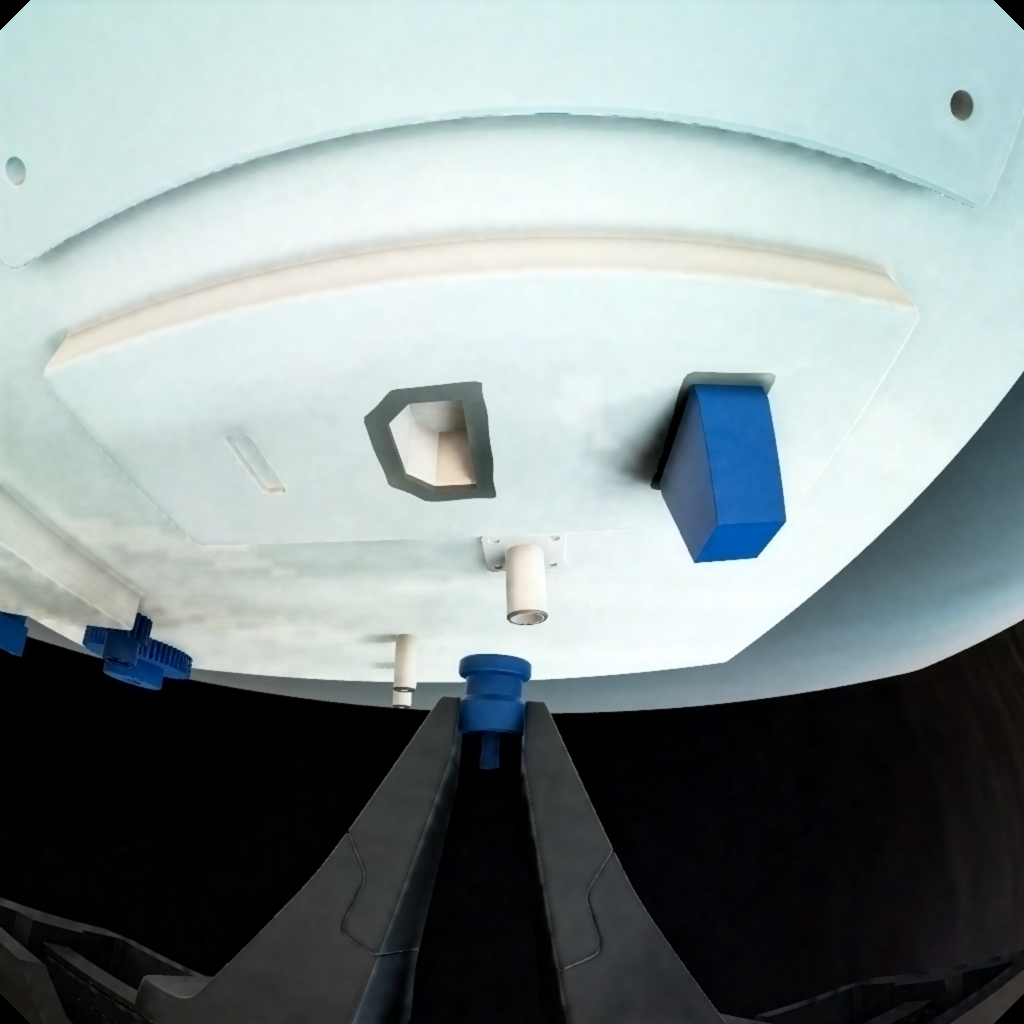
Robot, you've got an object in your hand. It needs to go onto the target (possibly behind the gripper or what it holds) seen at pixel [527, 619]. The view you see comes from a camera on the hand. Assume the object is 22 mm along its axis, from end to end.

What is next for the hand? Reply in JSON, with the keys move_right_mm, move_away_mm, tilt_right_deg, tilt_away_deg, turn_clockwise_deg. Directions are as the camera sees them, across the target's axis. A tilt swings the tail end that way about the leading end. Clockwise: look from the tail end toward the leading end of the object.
{"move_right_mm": 6.7, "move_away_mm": -3.4, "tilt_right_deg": 4, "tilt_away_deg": 0, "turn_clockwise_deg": 0}
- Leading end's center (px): x=495, y=662
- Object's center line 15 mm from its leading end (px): x=491, y=734
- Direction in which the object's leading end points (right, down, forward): [0.05, -0.85, 0.53]
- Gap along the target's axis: 8.0 mm
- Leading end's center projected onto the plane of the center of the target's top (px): x=494, y=625
